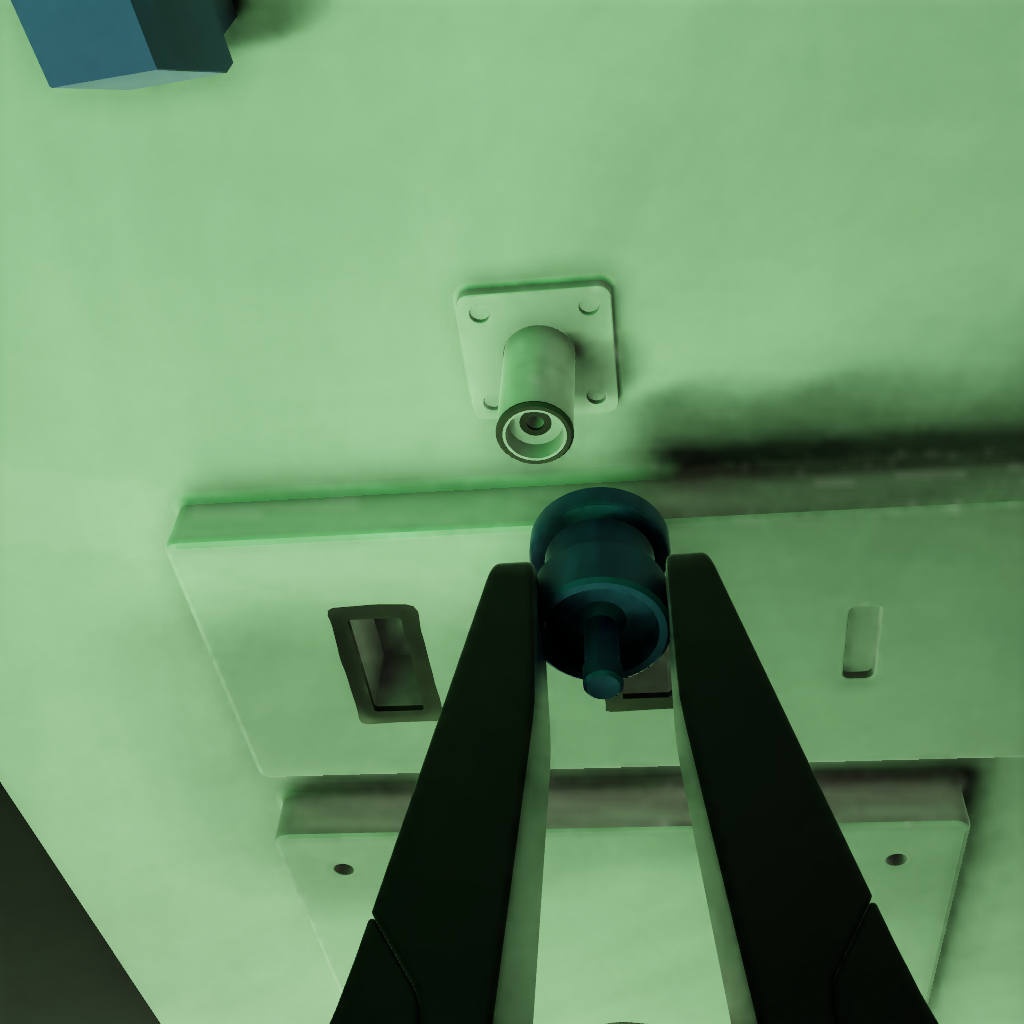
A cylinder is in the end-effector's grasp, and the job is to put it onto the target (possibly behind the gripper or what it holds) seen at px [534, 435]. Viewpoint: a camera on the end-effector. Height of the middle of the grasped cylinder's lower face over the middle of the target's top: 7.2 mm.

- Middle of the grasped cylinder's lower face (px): [599, 539]
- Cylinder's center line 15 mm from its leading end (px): [601, 634]
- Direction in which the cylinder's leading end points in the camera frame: [0.05, -0.59, 0.81]
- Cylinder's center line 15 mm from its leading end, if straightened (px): [599, 645]
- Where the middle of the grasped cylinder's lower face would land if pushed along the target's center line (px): [599, 495]

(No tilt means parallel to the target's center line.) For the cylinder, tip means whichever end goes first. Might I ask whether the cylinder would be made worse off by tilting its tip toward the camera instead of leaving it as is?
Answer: No

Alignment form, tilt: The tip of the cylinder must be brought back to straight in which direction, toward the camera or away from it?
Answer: The tip must be brought back 5.9° toward the camera.

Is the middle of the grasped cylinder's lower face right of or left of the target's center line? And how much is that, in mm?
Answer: 7.2 mm right

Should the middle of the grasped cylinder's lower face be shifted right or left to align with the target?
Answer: Left

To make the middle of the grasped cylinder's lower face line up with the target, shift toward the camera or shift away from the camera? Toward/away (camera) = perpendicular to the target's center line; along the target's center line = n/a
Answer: Toward

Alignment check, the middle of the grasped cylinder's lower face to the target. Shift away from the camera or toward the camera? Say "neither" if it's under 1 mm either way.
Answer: Toward

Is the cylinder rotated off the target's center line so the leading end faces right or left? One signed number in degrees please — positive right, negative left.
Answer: -0.4
